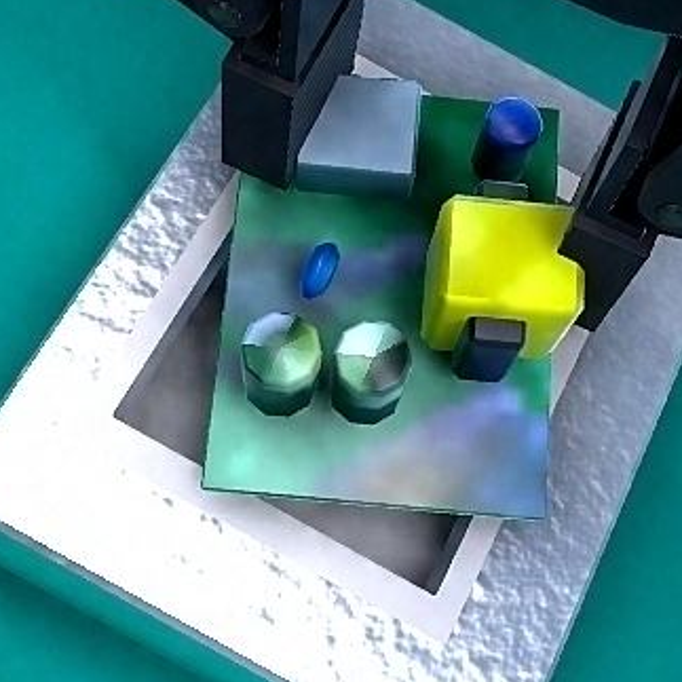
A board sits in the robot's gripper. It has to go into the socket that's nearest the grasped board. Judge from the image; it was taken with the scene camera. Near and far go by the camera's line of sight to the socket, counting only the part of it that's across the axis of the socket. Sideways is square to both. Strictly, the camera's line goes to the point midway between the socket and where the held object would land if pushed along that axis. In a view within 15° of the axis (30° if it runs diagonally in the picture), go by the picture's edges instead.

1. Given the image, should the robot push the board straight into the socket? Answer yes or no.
No. Swing the board's top 5° to the right and 7° away from the viewer, pivoting on its leading end. Roll it 23° clockwise, as seen from its top. Then push it straight in.
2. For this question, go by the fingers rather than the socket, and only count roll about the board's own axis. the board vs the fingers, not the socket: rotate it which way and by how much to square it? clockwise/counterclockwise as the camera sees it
clockwise, 20°
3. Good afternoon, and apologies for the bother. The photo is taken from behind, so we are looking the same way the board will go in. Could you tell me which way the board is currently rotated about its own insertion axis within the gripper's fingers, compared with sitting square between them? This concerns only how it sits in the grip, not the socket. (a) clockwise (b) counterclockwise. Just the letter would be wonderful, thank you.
b
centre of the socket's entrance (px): (379, 313)
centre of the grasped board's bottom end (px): (390, 290)
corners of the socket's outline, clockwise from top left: (331, 70), (610, 225), (435, 596), (111, 416)
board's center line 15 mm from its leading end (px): (403, 241)
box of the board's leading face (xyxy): [201, 81, 557, 522]
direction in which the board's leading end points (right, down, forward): [-0.08, 0.33, 0.94]
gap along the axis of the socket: 6.8 mm
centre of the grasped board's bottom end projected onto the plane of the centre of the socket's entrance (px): (378, 312)
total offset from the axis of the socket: 0.2 mm
